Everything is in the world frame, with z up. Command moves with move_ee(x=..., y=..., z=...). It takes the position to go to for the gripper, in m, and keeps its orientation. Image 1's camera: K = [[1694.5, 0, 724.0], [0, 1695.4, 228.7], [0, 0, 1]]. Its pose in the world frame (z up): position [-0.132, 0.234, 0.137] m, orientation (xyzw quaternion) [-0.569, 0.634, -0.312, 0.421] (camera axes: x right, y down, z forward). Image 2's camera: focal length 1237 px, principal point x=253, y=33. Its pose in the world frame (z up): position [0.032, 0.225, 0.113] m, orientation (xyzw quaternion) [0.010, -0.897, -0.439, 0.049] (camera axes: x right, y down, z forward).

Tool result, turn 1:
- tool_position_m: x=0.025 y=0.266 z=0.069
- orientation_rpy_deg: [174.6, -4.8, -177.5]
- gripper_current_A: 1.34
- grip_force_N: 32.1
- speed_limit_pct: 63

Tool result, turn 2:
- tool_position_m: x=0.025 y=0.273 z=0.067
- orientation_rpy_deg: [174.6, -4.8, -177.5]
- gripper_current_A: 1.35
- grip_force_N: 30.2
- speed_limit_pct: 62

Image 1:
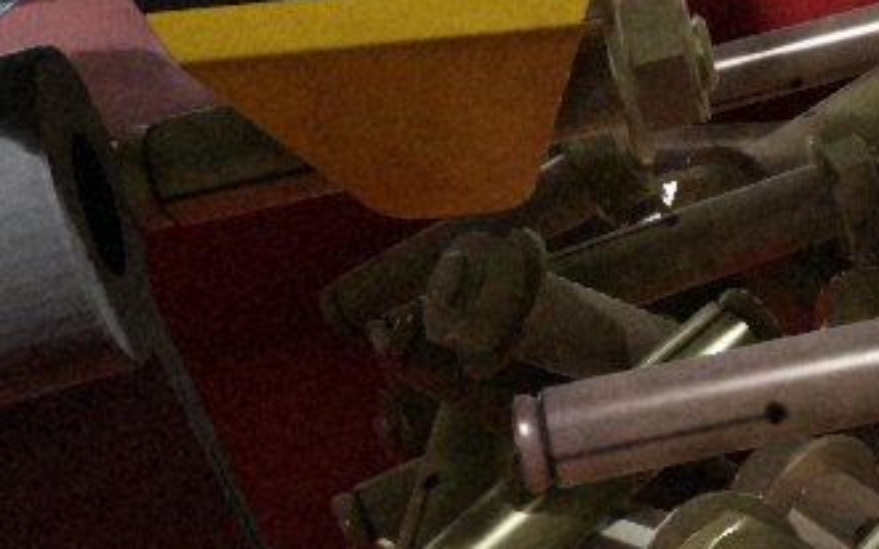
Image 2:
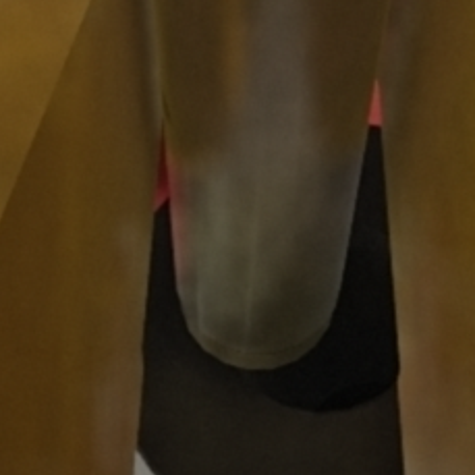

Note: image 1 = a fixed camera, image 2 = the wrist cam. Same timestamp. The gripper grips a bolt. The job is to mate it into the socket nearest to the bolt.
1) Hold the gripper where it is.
move_ee(x=0.025, y=0.273, z=0.067)
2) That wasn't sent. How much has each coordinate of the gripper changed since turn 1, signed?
x=0.000 y=0.007 z=-0.002
